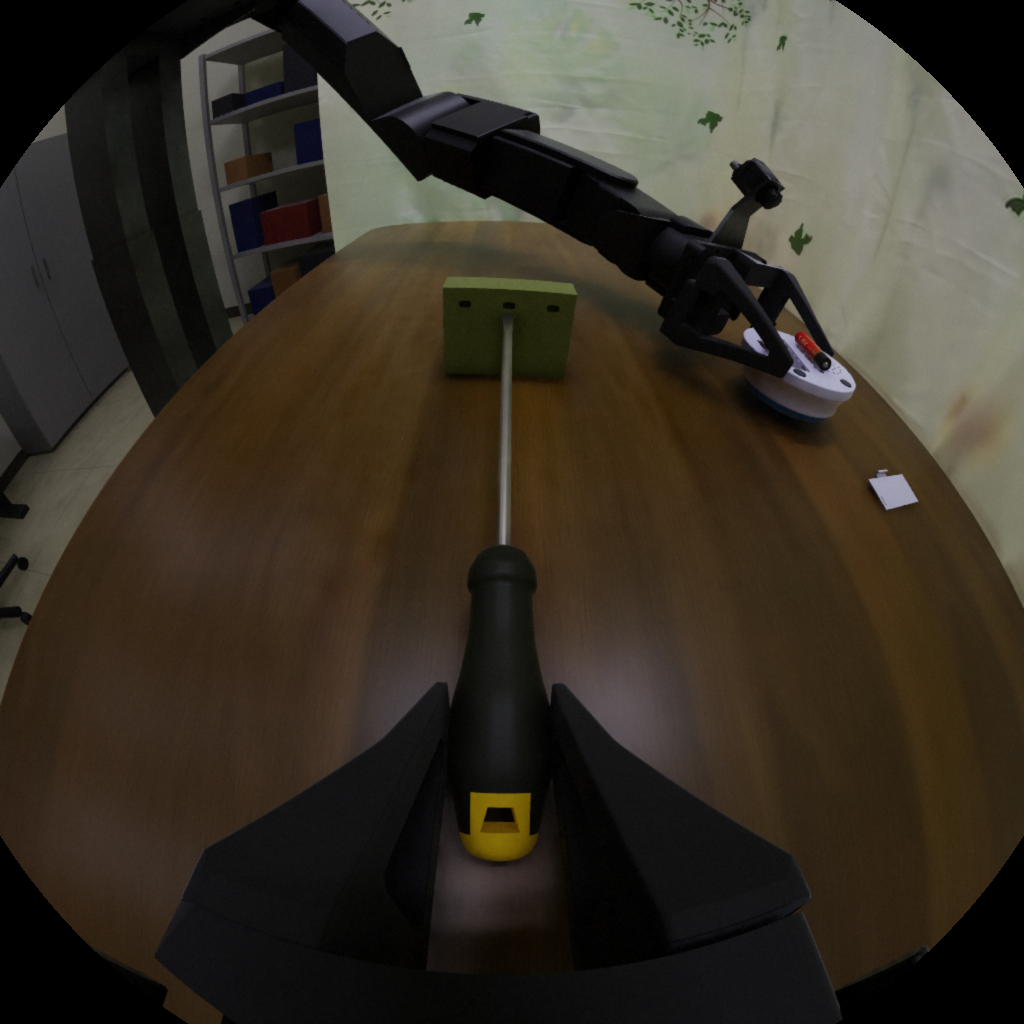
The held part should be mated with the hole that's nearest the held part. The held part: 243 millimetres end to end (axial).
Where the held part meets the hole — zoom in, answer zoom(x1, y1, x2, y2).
zoom(440, 280, 540, 380)
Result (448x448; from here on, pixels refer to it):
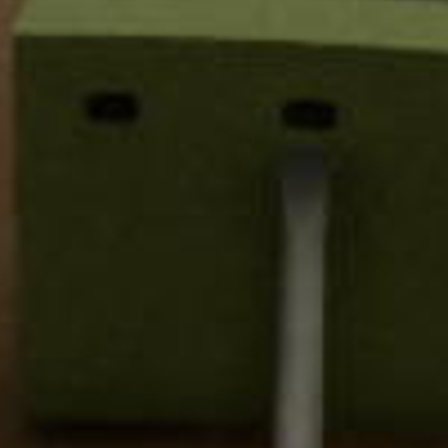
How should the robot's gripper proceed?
Tilt the held part's rear end 7 deg toward the camera, pivoting on its leading end. Shift the held part 4.7 mm toward the camera. Then push it straight in.
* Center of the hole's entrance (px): [309, 115]
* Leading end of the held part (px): [305, 150]
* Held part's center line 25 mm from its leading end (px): [302, 249]
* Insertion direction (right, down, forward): [0.01, -0.75, 0.66]
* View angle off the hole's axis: 20 deg
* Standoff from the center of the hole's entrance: 0.8 mm
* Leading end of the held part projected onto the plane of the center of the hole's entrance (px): [305, 148]
